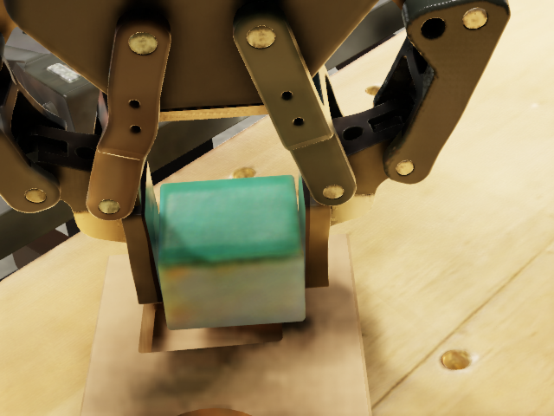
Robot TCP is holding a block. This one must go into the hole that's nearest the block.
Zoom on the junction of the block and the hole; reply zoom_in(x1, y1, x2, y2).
zoom_in(110, 110, 410, 410)
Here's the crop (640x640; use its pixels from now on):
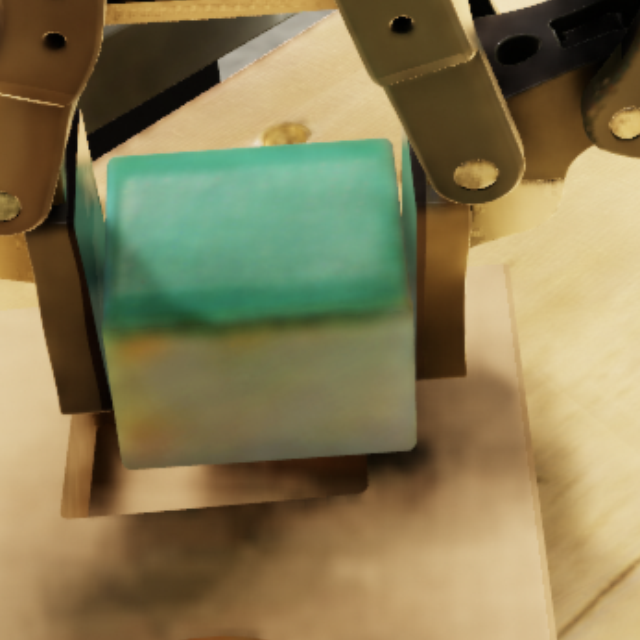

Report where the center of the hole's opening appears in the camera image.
(216, 413)

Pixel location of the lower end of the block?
(265, 370)

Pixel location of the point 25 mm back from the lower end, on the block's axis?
(253, 231)

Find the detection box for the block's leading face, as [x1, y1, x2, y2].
[121, 273, 417, 475]

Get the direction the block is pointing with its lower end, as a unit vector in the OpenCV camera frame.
[0.04, 0.78, 0.63]

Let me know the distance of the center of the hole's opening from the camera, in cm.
33.2 cm

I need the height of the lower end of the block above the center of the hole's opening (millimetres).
5 mm

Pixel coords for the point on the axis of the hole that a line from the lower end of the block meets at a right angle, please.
(212, 388)

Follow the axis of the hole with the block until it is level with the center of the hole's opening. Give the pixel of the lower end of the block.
(269, 396)

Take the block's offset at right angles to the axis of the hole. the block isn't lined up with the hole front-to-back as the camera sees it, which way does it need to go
forward, toward the camera

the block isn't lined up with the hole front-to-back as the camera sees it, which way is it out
back, away from the camera

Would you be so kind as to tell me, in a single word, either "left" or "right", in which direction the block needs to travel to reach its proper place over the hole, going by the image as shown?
left

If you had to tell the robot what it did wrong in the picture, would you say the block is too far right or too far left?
I'd say it's too far right.

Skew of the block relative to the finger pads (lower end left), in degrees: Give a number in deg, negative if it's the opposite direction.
0

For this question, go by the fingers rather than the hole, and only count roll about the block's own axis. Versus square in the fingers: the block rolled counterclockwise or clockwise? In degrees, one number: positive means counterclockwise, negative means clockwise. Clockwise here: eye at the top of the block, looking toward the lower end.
0

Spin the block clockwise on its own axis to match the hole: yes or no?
Yes

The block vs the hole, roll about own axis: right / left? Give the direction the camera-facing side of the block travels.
Right

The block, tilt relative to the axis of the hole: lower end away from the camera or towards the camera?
Away

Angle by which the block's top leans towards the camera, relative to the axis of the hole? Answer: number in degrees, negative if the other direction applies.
5
